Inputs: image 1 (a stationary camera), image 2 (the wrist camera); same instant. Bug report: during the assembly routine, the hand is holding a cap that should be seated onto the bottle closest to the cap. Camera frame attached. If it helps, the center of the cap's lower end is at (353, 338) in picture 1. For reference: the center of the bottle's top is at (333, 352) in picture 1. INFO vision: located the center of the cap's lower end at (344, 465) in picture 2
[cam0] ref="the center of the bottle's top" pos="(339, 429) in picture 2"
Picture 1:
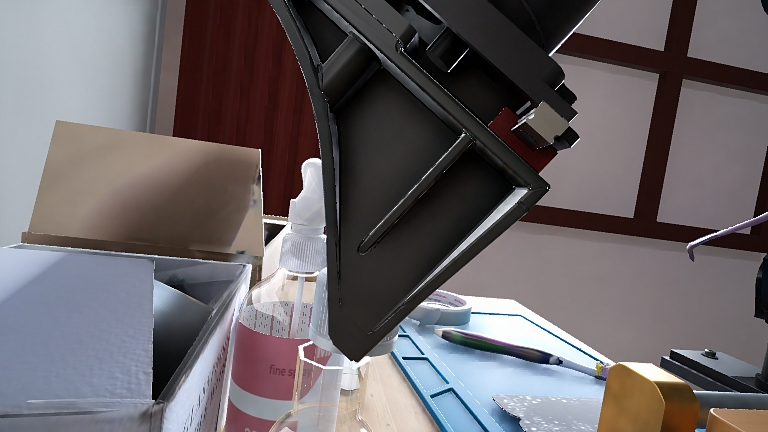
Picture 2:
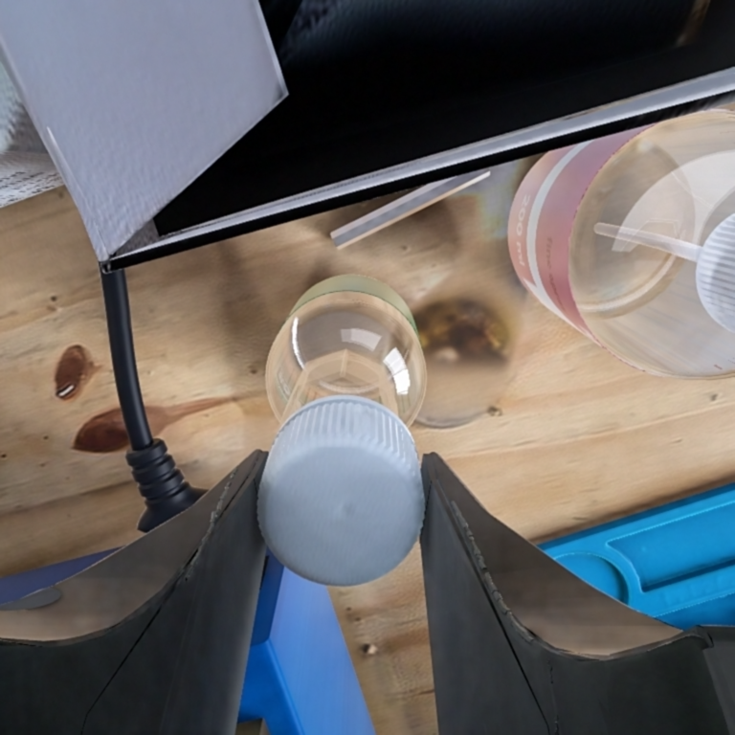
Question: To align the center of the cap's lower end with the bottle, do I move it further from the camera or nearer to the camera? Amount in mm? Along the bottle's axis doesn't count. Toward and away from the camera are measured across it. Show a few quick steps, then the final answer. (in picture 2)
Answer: Picture 2: leading end at (344, 465), bottle at (339, 429)
Picture 1: leading end at (353, 338), bottle at (333, 352)
Let g be the gap along the axis, d the offset away from picture 2's camera, and s the offset to the right in picture 2
s ≈ 1.8 mm
In picture 2 it looks 7.6 mm out along the axis: 0.34 g + 0.94 d - 0.02 s = 7.6
In picture 1 it looks 5.6 mm out along the axis: 0.92 g - 0.09 d + 0.38 s = 5.6
Solving: g = 5.9 mm, d = 6.0 mm
Answer: 6.0 mm nearer
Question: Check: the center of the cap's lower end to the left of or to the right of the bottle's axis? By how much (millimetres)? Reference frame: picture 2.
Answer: 1.8 mm right
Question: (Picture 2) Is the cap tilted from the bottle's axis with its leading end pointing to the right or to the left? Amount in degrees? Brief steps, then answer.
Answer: Leading end at (344, 465)
20 mm back along its center line: (340, 507)
If it were straight, that would be at (340, 507)
The difference has a component of 0.2 px to the right
At about 5.34 px/mm, that's 0.2 / 5.34 = 0.0 mm
Its rear end leans asin(0.0 / 20) = 0° that way
Answer: 0 degrees
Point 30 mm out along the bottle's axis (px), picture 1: (344, 271)
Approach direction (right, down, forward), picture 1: [-0.14, 0.99, 0.07]
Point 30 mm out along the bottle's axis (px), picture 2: (332, 486)
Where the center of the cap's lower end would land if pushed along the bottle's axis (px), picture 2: (344, 454)
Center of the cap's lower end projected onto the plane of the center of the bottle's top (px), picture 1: (350, 354)
